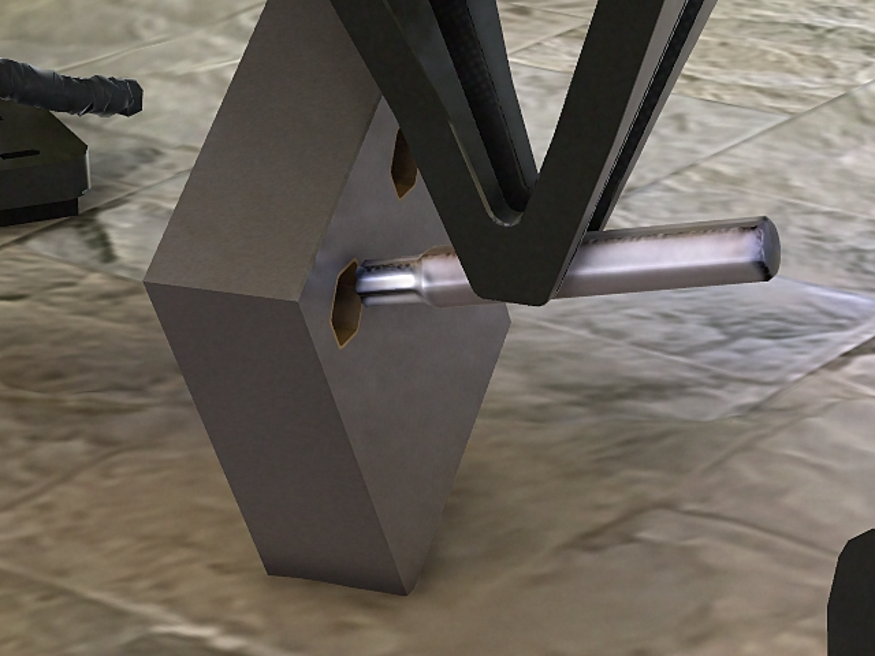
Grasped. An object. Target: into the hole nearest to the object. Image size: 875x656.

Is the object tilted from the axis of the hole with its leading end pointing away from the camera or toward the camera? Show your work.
If it were straight, the object would be seen about 69° from end-on
It's seen about 65° from end-on
Its tail end leans 69 - 65 = 4° toward the camera, so its leading end points away from the camera
=> away

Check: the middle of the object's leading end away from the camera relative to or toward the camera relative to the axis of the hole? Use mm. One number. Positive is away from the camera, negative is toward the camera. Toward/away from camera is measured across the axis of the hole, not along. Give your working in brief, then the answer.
Leading end at (362, 283), hole at (347, 303)
Gap along the axis ≈ 1.0 mm
Pushed straight in, it lands at (357, 283)
Its miss has a component of 6.6 px away from the camera
Scale that way ≈ 2.08 px/mm
Offset = 6.6 / 2.08 = 3.2 mm
=> 3.2

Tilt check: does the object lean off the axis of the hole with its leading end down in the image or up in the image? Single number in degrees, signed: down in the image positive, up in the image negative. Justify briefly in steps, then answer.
Leading end at (362, 283)
50 mm back along its center line: (633, 260)
If it were straight, that would be at (639, 319)
The difference has a component of 57.5 px up in the image
At about 5.98 px/mm, that's 57.5 / 5.98 = 9.6 mm
Its tail end leans asin(9.6 / 50) = 11° that way, so its leading end points down in the image
=> 11
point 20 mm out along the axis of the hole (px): (456, 317)
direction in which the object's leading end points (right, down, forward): [-0.91, 0.07, 0.41]
